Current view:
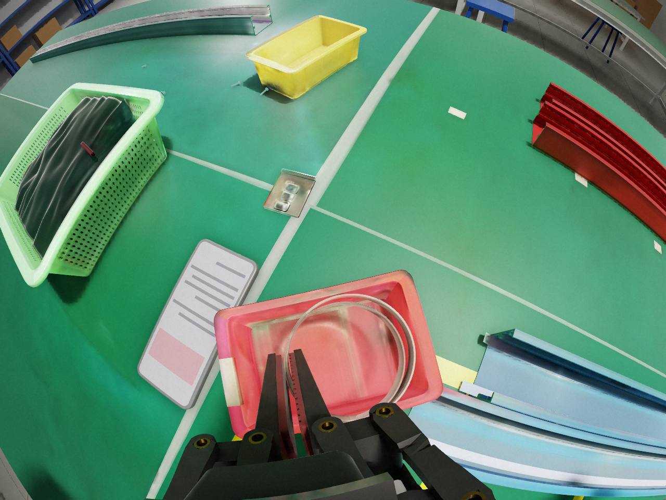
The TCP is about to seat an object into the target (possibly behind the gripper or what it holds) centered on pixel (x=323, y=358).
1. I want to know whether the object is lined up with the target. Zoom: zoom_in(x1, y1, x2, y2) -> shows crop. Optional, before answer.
zoom_in(80, 90, 490, 500)
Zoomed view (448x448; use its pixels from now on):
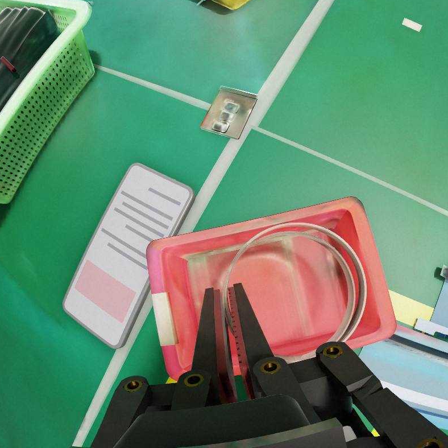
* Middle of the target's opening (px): (266, 293)
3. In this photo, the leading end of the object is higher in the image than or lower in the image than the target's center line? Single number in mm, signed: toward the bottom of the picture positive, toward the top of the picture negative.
1.4
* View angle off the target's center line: 4°
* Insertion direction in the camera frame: [0.04, 0.36, 0.93]
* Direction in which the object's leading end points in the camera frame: [-0.12, 0.26, 0.96]
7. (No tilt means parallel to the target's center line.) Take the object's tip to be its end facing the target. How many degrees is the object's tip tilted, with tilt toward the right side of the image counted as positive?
-9°
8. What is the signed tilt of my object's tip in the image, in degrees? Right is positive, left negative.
-9°
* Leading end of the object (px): (290, 295)
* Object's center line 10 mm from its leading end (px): (293, 297)
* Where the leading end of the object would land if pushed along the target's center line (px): (290, 295)
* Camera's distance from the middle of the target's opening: 20.2 cm
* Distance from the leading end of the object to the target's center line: 14.8 mm
